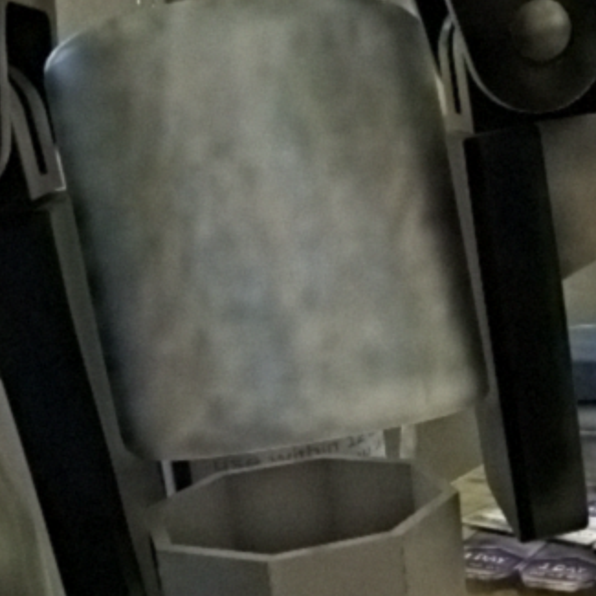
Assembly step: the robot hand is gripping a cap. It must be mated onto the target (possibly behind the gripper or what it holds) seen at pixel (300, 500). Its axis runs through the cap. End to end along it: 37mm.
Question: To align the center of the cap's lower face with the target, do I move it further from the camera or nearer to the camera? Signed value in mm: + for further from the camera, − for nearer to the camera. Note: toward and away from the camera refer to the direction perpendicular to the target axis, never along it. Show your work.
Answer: Lower end at (316, 428), target at (300, 500)
Gap along the axis ≈ 6.0 mm
Pushed straight on, it lands at (323, 487)
Its miss has a component of 10.1 px further from the camera
Scale that way ≈ 3.24 px/mm
Offset = 10.1 / 3.24 = 3.1 mm
Final answer: -3.1
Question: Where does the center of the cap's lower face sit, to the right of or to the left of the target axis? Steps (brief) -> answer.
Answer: Lower end at (316, 428), target at (300, 500)
Gap along the axis ≈ 6.0 mm
Pushed straight on, it lands at (323, 487)
Its miss has a component of 24.6 px to the right
Scale that way ≈ 10.52 px/mm
Offset = 24.6 / 10.52 = 2.3 mm
Final answer: Right
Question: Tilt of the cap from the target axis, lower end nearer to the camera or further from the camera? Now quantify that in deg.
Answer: Nearer, 11°
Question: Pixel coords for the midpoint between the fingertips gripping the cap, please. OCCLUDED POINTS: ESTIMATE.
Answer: (340, 550)
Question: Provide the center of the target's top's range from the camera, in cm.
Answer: 11.4 cm
